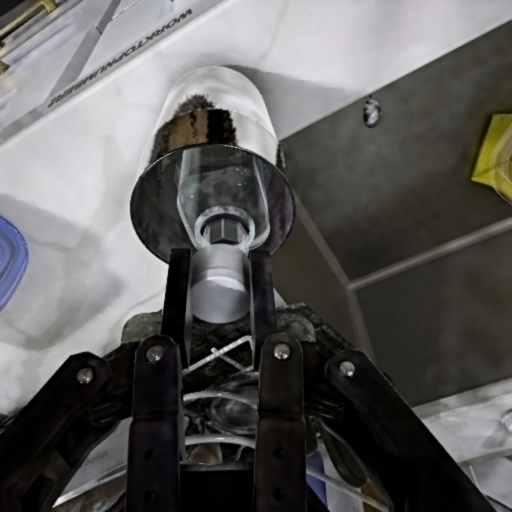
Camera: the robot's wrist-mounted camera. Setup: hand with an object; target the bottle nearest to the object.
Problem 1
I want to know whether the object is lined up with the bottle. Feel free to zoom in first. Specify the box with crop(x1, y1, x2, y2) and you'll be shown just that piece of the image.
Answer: crop(170, 200, 300, 330)
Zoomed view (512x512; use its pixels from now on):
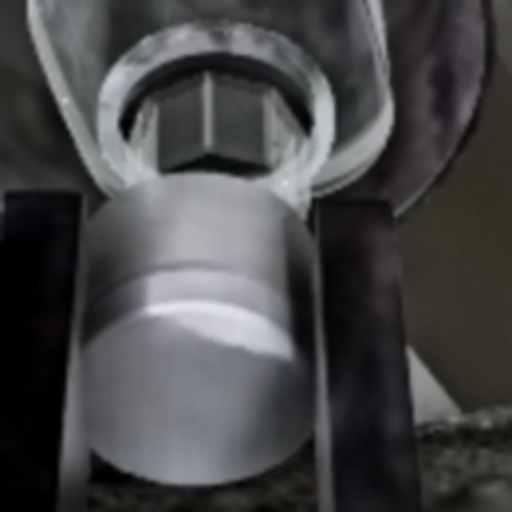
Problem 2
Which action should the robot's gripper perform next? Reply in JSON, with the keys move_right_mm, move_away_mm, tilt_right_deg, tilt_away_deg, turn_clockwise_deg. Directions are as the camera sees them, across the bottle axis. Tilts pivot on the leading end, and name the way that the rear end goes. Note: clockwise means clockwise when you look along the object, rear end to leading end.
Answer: {"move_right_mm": 2.0, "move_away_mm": -3.3, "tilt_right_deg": 1, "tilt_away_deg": 2, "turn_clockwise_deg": 0}
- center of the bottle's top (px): [217, 212]
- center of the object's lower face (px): [197, 262]
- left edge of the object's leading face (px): [77, 262]
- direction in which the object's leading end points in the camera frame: [-0.05, -0.65, 0.76]
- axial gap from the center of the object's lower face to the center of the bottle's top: 3.4 mm
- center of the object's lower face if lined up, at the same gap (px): [217, 237]
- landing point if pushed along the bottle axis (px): [197, 238]
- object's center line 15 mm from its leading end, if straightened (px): [197, 376]
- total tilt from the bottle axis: 2°
